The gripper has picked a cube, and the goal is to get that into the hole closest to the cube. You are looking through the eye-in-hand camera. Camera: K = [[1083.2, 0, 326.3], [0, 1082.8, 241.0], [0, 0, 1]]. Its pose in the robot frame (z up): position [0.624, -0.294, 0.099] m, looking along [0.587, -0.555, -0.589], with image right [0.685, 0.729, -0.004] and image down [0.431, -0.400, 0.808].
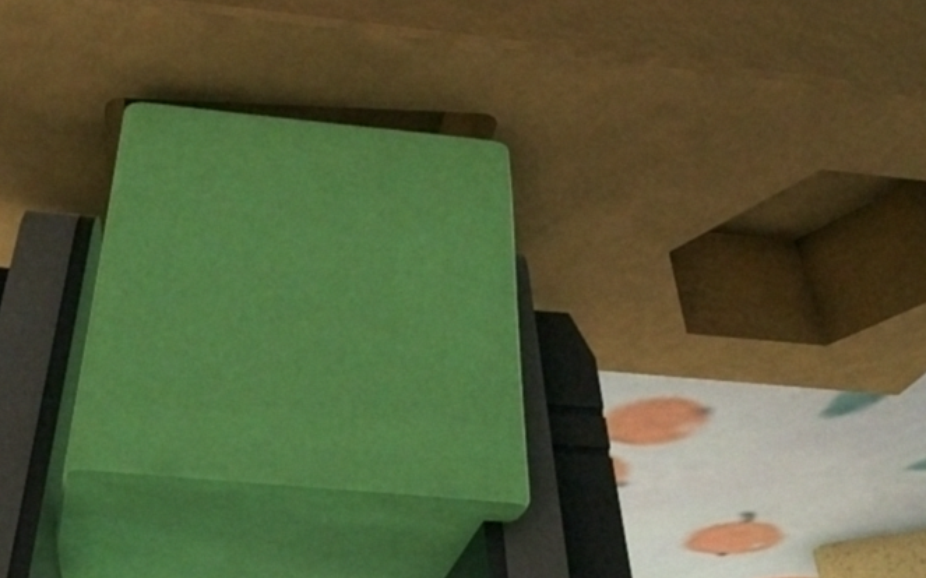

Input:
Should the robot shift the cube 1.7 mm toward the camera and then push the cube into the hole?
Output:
No. That move goes the wrong way. Twist the cube 5° counterclockwise, as seen from its tail end. Move the cube 1.7 mm away from the camera. Then guide it straight in.
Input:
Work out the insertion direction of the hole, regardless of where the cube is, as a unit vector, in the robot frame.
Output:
[0.00, 0.00, -1.00]
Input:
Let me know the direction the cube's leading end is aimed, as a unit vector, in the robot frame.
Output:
[-0.01, 0.01, -1.00]
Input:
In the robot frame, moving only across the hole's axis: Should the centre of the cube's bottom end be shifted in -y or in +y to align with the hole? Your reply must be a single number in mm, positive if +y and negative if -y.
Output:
-1.5
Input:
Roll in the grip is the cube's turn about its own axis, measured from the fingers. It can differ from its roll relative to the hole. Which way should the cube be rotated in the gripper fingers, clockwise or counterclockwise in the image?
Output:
Counterclockwise
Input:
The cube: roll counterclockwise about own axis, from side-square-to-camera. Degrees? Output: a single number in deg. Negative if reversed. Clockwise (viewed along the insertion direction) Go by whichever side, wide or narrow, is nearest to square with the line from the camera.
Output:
-11
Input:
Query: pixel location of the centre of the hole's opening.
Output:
(283, 215)
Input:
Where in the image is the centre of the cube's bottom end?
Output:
(285, 218)
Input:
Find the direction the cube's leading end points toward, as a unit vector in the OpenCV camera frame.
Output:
[0.01, -0.82, 0.58]
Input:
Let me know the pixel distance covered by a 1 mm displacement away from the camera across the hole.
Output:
5.4
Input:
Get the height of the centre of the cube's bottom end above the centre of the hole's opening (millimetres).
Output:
1.7 mm
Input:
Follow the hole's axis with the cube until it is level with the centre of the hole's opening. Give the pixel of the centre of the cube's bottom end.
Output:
(286, 205)
